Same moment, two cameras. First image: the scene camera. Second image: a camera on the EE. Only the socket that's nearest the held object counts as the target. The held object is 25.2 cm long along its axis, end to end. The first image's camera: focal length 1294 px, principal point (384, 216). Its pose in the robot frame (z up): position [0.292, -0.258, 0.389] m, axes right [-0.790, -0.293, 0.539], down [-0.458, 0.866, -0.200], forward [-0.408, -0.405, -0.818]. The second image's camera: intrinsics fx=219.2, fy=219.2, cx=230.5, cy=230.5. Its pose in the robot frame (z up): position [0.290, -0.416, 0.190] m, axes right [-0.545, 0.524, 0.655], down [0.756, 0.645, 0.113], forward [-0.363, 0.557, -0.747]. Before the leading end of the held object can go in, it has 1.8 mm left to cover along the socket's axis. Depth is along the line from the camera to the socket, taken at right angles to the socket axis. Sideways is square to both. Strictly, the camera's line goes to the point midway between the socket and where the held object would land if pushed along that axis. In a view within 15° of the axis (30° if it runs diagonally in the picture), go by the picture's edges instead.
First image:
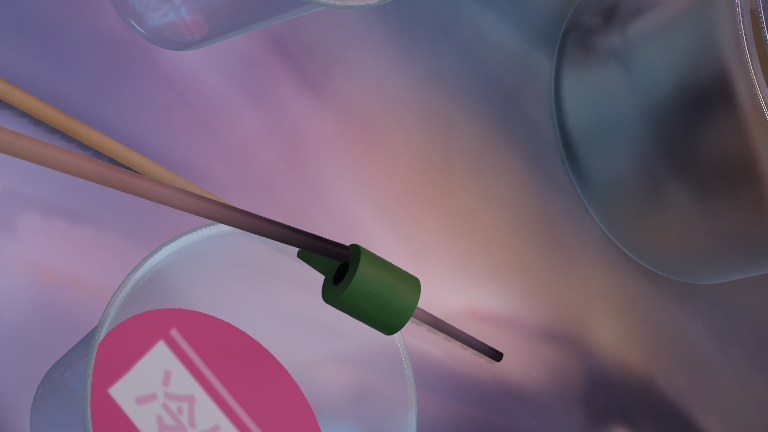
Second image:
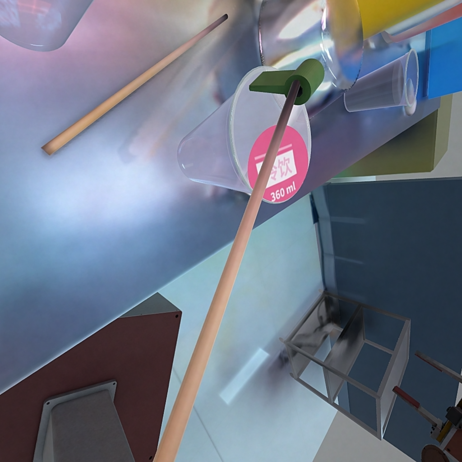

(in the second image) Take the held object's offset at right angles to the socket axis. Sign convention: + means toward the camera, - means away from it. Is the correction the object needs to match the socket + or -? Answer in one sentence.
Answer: The correction is -.
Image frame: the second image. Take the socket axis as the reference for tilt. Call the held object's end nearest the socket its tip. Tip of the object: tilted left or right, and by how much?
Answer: Left by 15°
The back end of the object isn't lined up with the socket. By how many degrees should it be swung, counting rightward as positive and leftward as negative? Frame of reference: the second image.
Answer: -15°
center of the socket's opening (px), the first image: (340, 273)
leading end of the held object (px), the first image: (344, 253)
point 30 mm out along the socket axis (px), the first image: (243, 219)
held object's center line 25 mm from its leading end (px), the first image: (264, 227)
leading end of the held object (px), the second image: (296, 83)
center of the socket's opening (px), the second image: (297, 90)
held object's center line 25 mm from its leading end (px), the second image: (285, 115)
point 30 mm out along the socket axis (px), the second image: (273, 119)
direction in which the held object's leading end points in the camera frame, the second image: [0.33, -0.89, 0.32]
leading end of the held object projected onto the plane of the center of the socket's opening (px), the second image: (297, 82)
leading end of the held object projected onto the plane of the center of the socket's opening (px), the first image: (350, 256)
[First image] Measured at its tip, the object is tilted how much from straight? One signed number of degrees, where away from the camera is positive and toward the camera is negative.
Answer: +12°
